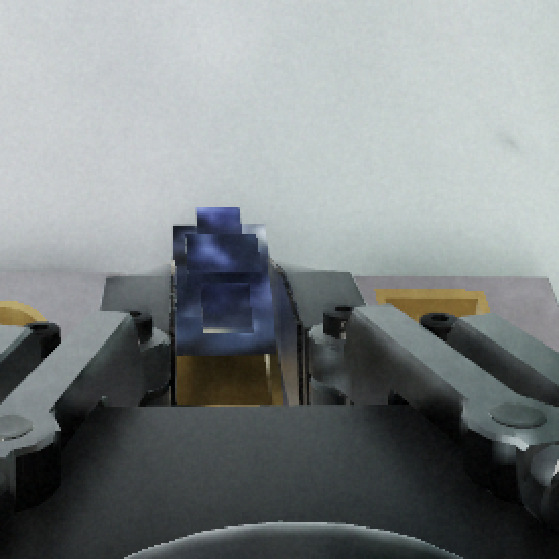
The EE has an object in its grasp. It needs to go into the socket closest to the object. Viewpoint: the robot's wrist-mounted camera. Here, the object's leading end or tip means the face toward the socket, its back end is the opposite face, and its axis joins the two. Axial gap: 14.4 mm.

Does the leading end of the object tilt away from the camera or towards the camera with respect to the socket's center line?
towards

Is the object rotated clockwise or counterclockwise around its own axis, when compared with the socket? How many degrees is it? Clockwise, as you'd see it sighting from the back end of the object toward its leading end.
counterclockwise, 2°

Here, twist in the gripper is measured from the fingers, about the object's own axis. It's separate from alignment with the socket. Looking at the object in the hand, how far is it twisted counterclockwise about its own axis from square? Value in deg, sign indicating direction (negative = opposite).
1

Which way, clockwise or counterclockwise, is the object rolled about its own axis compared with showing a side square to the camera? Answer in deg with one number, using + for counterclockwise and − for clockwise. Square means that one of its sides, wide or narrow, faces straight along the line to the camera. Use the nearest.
5

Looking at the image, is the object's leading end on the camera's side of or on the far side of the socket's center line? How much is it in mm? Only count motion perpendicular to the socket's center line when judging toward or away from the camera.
camera's side, 2 mm

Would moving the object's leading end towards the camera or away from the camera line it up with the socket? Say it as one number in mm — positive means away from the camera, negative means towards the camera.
2
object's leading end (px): (221, 304)
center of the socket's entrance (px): (219, 347)
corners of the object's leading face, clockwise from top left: (171, 260), (263, 259), (276, 354), (174, 355)
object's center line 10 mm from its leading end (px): (222, 263)
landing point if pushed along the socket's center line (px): (219, 356)
